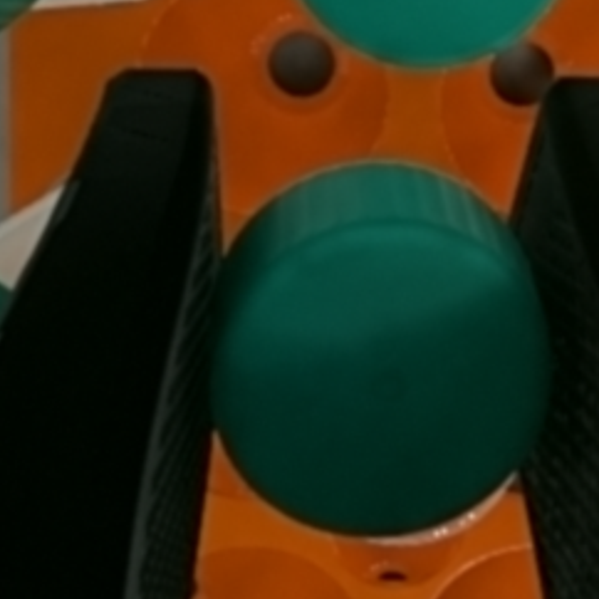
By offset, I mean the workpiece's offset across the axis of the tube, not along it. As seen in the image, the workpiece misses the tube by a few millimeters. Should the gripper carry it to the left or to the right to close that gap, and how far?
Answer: To the right, 2.5 mm

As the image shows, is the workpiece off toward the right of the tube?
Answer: No

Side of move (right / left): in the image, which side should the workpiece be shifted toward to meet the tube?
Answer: Right

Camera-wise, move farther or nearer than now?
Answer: Farther

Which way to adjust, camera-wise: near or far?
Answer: Far.

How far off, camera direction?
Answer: 8.7 mm too close to the camera.

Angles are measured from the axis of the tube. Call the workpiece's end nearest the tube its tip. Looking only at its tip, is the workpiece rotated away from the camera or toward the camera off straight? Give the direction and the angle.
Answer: Toward the camera, 4°

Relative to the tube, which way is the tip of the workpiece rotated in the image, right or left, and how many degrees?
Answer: Left, 5 degrees

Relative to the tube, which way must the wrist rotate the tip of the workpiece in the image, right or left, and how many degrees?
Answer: Right, 5 degrees
